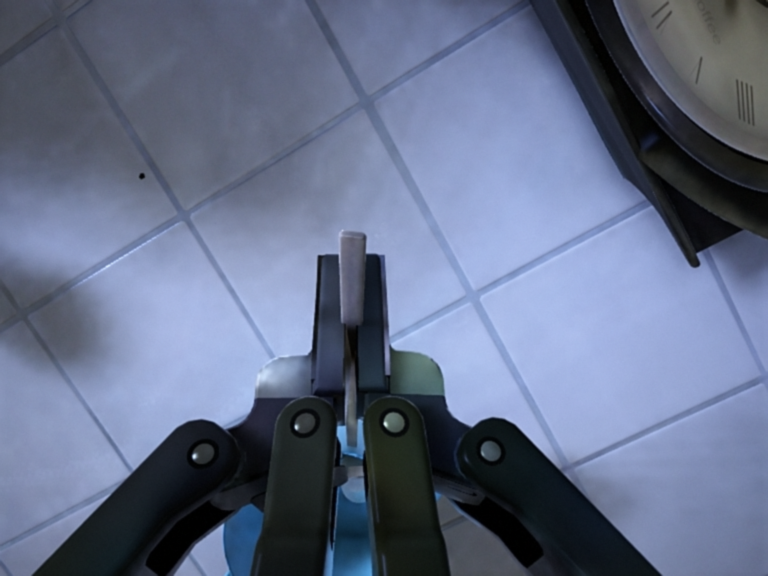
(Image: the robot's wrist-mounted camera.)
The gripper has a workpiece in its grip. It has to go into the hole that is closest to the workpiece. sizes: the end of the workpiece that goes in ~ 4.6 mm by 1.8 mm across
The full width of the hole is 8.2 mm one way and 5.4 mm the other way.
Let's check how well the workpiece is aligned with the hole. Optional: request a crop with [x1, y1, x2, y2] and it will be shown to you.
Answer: [300, 410, 400, 510]
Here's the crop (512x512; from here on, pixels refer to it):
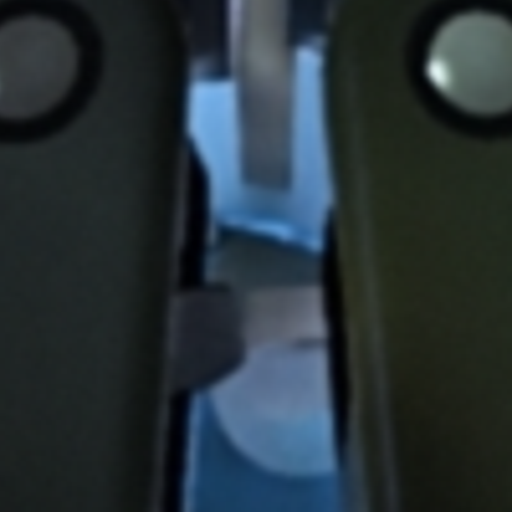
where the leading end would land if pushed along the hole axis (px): [282, 249]
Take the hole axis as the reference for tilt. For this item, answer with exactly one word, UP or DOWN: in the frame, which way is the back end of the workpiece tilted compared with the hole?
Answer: DOWN
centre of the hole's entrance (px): [289, 316]
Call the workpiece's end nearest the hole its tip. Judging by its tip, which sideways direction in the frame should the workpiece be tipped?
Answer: Right
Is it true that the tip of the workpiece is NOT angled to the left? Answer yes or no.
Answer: no
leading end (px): [265, 183]
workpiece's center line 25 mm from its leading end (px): [266, 121]
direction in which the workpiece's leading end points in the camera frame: [-0.05, 0.46, 0.89]
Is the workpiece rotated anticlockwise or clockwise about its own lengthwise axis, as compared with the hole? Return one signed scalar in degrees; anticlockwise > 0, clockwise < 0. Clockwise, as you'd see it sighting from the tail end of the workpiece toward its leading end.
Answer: -8.8
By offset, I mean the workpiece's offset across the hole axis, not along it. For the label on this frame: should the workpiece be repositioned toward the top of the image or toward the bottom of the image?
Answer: Bottom
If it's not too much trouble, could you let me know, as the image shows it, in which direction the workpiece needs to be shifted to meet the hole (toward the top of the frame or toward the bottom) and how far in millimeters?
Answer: Toward the bottom of the frame, 6.2 mm
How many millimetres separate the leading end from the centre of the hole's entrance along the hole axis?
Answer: Can't tell exactly when looking along the axis: probably 8 to 36 mm. A side view would help.
